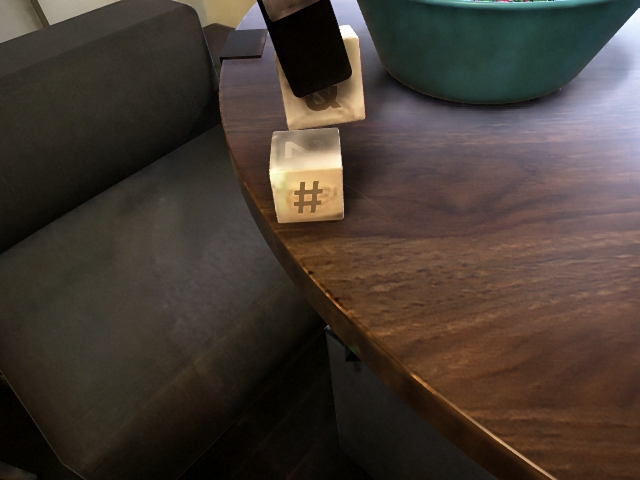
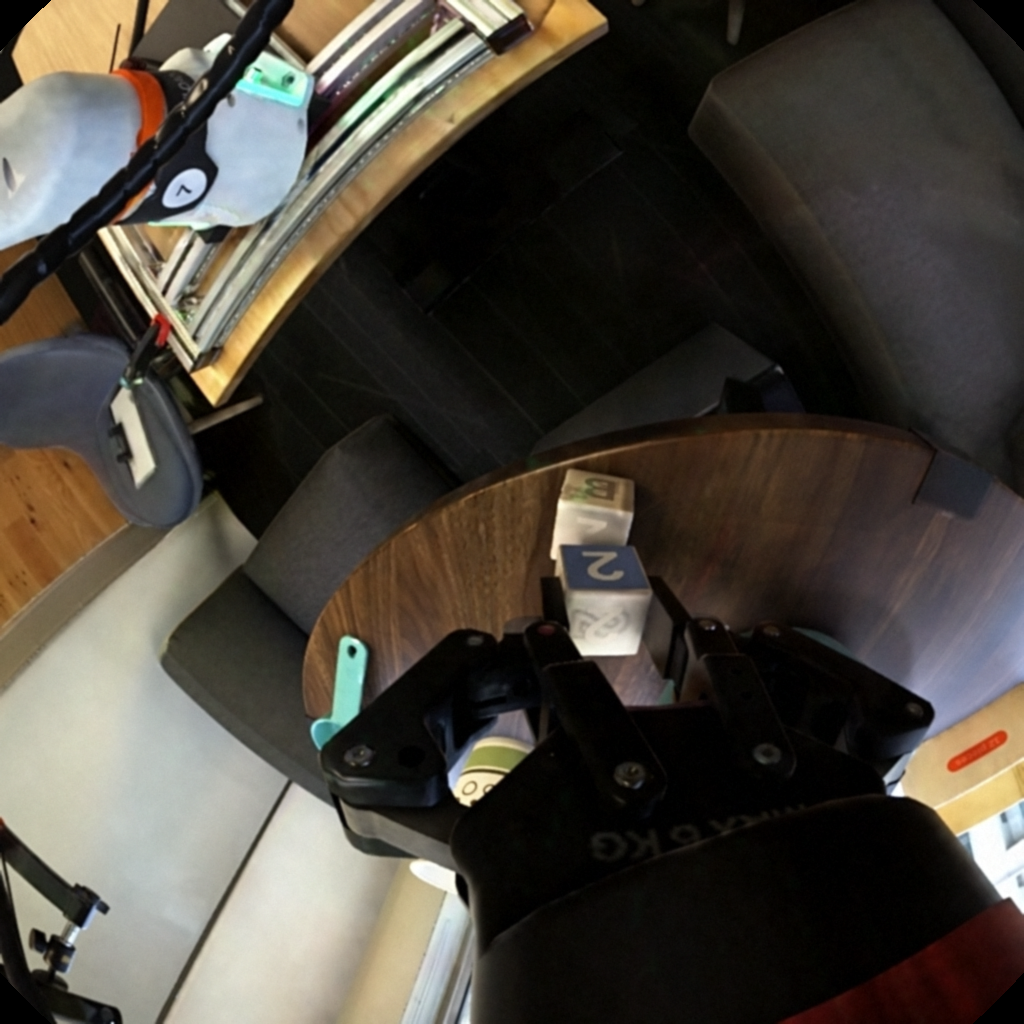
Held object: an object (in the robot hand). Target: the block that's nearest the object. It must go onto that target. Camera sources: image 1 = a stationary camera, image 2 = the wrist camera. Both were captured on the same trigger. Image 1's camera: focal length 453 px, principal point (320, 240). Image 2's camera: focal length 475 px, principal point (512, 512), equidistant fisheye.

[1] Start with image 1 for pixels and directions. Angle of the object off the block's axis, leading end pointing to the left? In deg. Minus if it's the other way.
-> -4
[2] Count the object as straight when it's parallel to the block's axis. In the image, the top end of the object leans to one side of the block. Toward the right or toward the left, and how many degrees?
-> Toward the left, 4°
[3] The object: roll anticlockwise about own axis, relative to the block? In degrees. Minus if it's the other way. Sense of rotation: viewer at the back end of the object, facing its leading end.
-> 3
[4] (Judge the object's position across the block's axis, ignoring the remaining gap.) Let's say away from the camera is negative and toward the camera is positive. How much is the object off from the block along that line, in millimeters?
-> -3.2 mm
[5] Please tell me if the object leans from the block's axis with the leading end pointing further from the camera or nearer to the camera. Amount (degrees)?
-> 13° nearer
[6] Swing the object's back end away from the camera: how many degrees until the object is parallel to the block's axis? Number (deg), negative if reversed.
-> -13
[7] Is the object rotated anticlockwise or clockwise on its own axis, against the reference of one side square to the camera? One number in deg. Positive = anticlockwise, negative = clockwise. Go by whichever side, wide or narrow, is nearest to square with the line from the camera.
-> 1
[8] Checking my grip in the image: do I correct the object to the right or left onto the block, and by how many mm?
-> Left, 9.1 mm
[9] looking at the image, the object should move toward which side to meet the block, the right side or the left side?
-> the left side
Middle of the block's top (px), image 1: (305, 147)
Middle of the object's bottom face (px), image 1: (324, 114)
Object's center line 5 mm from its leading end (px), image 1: (323, 101)
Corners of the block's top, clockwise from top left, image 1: (271, 130), (338, 126), (342, 167), (268, 171)
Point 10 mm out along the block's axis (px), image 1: (303, 127)
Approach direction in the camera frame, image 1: [0.06, 0.69, 0.72]
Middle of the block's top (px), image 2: (590, 537)
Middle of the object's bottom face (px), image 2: (591, 576)
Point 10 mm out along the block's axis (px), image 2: (587, 551)
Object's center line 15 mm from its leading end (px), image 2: (597, 599)
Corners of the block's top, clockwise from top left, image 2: (558, 498), (633, 512), (618, 572), (549, 559)
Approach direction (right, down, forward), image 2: [0.23, -0.50, 0.84]
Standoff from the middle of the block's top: 13.1 mm
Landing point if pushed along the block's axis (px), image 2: (594, 556)
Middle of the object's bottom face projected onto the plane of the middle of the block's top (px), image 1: (326, 141)
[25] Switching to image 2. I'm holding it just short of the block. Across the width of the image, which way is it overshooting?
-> To the right.
